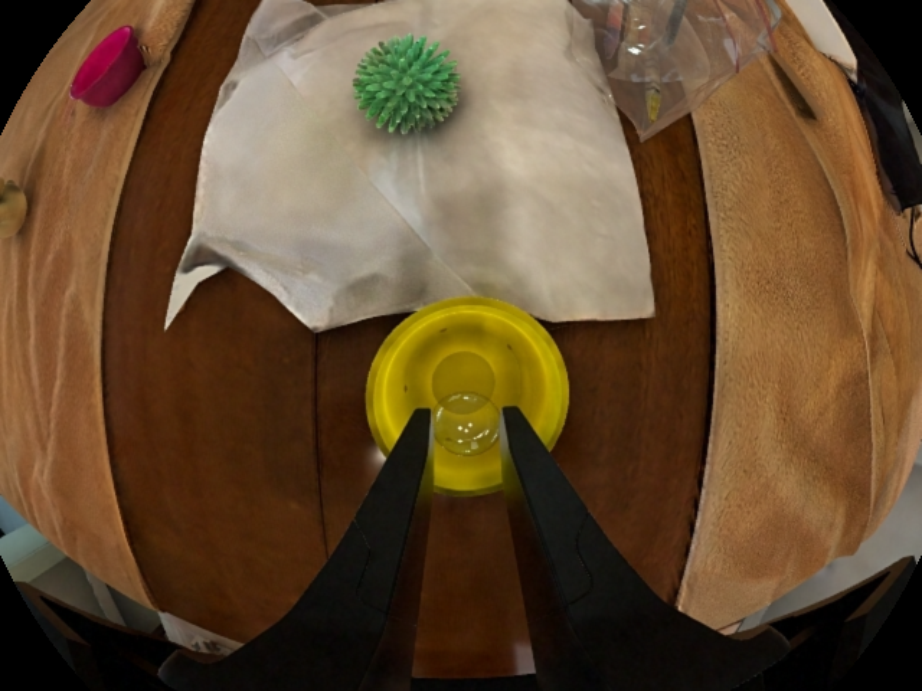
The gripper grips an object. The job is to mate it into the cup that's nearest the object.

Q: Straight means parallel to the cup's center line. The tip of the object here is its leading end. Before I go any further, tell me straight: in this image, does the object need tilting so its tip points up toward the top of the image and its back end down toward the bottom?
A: No
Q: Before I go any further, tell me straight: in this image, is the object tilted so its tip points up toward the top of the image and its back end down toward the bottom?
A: Yes
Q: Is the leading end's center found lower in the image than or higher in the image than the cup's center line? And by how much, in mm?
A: Lower, 4 mm
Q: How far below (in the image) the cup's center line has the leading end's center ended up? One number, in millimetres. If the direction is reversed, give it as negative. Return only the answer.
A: +4
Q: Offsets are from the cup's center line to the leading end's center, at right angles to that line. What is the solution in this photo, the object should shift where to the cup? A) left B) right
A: B
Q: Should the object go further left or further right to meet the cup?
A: right
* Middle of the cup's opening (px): (469, 402)
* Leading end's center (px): (465, 420)
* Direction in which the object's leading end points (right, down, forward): [-0.07, -0.21, 0.98]
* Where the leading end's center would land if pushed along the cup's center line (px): (465, 416)
